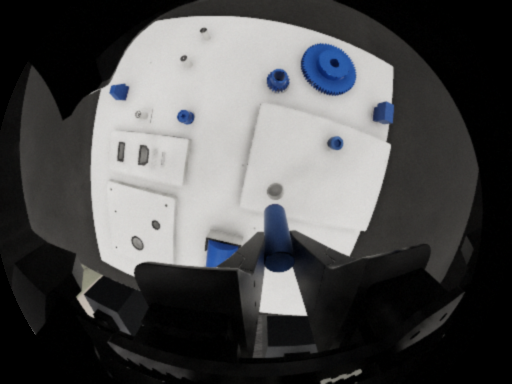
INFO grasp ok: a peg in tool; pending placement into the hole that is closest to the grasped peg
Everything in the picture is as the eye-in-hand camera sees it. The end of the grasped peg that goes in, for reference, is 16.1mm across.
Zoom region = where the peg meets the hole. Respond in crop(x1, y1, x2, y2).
crop(220, 150, 340, 270)
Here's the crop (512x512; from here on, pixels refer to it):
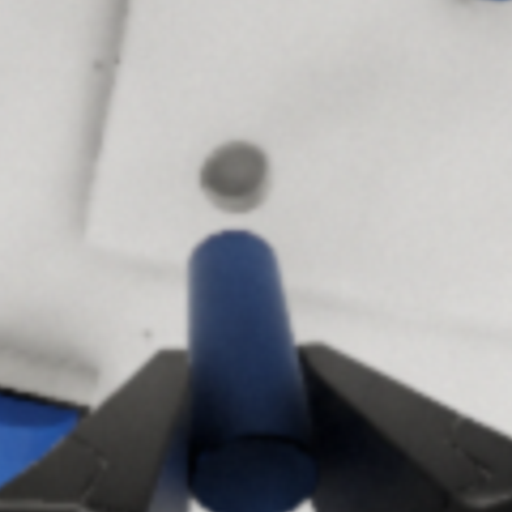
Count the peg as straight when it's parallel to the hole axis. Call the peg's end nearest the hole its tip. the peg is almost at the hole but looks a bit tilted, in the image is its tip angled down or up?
its tip is angled up.
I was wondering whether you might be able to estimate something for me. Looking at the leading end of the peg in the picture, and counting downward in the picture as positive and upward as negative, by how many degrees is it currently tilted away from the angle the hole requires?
-10.9°
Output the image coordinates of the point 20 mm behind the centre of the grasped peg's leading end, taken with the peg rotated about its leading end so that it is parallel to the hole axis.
[242, 315]
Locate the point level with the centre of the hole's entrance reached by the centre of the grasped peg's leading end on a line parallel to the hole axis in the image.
[217, 199]
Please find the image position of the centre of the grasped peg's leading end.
[232, 269]
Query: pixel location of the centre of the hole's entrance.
[237, 177]
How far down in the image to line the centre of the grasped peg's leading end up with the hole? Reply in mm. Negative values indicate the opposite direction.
-5.2
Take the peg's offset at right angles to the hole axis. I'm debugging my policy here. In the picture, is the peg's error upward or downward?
Downward
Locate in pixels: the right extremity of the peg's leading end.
[278, 269]
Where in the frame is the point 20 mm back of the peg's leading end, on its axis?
[240, 337]
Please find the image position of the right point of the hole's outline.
[274, 178]
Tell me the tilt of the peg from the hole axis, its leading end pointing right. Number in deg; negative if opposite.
0.7
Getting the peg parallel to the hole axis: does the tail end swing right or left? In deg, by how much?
0.7 deg right
